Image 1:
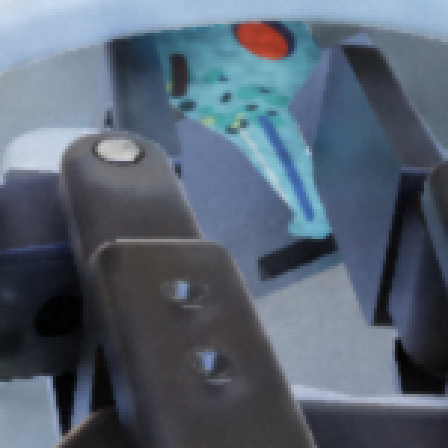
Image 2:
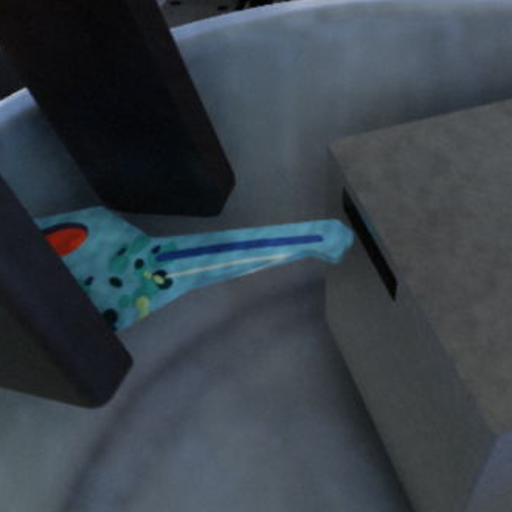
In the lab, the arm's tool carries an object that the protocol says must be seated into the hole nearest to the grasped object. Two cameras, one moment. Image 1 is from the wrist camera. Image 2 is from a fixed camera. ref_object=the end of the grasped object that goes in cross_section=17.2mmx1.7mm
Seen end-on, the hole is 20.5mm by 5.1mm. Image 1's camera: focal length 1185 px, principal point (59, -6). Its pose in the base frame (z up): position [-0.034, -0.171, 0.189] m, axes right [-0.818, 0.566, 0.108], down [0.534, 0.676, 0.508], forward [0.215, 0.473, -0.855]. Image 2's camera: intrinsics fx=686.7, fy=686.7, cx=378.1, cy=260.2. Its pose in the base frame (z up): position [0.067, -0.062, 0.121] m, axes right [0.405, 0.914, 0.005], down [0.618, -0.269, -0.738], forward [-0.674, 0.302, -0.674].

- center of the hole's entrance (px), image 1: (315, 246)
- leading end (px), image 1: (324, 234)
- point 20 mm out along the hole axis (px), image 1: (254, 169)
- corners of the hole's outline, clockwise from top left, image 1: (256, 259), (371, 209), (378, 233), (260, 283)
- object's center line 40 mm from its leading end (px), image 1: (225, 61)
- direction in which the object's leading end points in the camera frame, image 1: [0.46, 0.71, 0.53]
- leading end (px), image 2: (353, 234)
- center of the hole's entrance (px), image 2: (367, 241)
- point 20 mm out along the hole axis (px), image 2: (238, 278)
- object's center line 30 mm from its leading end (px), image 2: (148, 267)
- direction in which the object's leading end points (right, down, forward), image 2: [0.95, -0.17, 0.25]
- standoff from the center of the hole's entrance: 1.4 mm
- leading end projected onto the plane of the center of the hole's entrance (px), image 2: (361, 232)
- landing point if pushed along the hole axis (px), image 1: (328, 239)
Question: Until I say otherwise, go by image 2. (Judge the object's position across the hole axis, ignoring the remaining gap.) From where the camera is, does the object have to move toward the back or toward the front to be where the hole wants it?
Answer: front
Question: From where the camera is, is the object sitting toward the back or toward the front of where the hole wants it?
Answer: back
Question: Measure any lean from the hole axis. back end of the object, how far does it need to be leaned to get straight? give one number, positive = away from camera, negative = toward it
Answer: -3°
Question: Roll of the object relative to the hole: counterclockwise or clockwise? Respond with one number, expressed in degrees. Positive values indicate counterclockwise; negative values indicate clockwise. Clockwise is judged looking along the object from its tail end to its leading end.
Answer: -1
